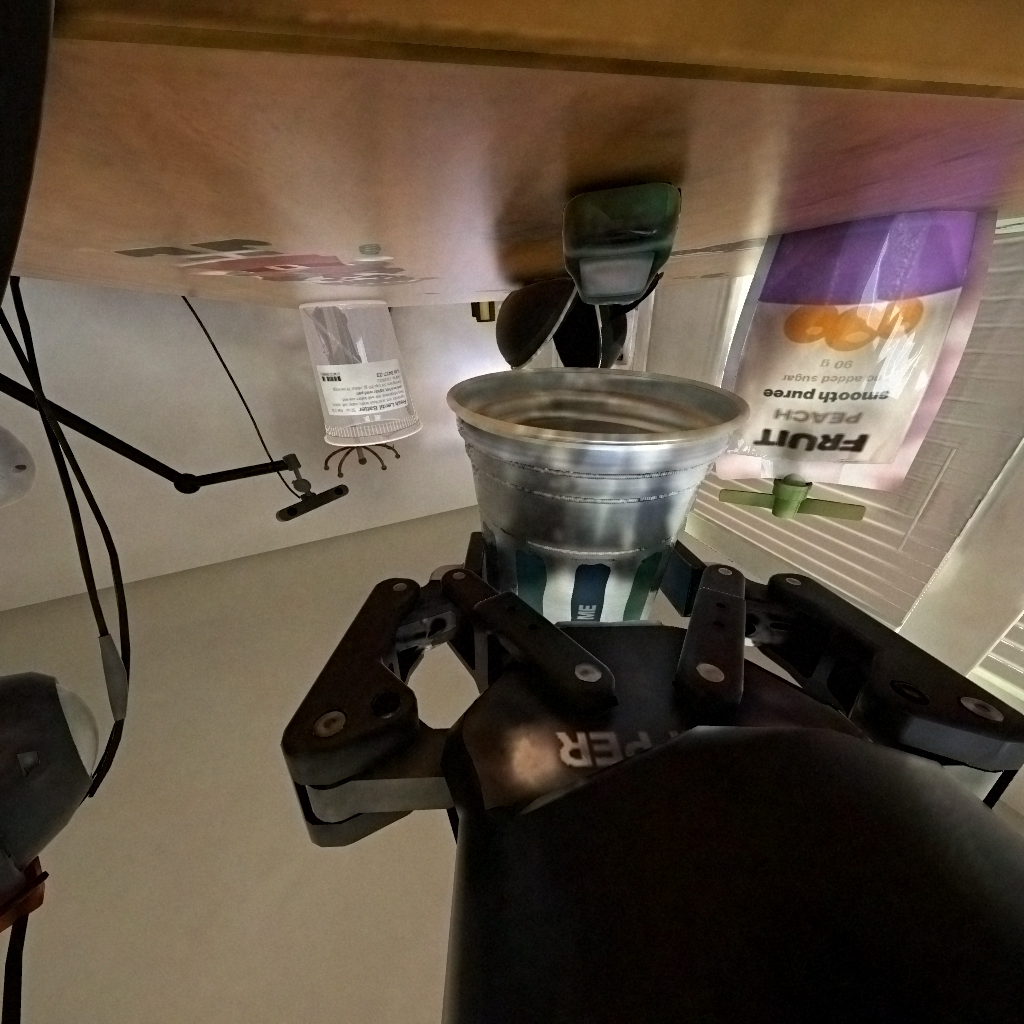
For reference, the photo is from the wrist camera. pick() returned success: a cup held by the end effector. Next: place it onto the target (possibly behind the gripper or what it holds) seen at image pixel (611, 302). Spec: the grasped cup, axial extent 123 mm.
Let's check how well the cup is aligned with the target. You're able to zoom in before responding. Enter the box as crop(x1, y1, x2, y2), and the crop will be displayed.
crop(340, 260, 800, 720)
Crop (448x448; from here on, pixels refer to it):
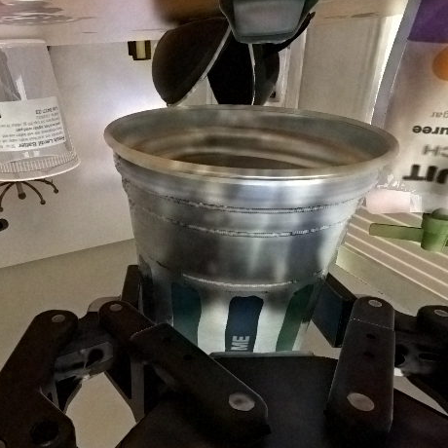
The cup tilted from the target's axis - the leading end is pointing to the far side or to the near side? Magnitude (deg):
1 degree to the near side
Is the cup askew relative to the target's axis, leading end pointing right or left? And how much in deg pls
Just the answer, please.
4 degrees right
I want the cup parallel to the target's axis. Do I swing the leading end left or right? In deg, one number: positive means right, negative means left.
-4
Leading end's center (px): [242, 125]
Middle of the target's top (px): [264, 41]
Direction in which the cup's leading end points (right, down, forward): [0.00, -0.86, -0.51]
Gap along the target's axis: 25 mm
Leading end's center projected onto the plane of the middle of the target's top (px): [246, 42]
